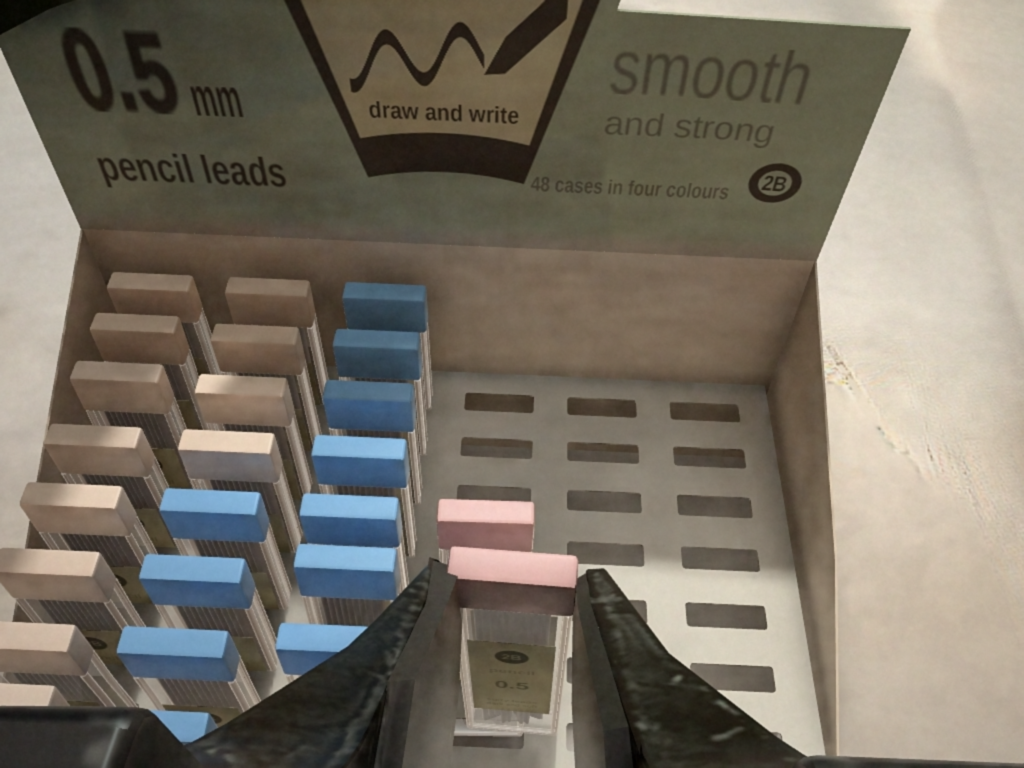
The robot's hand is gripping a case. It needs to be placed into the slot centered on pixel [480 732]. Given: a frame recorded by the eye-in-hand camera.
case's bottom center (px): (512, 719)
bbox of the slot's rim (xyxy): [435, 717, 524, 749]
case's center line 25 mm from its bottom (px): (512, 678)
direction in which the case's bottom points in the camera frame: [0.00, 0.57, 0.82]
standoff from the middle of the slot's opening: 3.0 mm
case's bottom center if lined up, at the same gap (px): (480, 727)
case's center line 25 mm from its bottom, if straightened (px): (516, 668)
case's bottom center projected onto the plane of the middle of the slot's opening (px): (512, 724)
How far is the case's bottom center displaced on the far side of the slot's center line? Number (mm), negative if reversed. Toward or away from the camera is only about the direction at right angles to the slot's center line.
+1.9
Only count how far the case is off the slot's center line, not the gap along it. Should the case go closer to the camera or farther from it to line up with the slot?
Closer
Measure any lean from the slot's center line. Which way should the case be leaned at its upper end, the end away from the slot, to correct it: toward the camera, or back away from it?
Back away from it
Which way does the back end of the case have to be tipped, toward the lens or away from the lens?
Away from the lens
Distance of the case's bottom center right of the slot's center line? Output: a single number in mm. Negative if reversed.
+6.4
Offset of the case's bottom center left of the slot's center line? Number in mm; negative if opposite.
-6.4
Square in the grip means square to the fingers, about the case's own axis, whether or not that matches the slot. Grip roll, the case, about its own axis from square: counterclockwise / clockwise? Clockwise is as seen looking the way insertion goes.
clockwise
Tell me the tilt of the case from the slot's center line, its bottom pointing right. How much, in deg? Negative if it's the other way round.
+1
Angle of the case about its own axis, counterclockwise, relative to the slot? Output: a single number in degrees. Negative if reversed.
-3
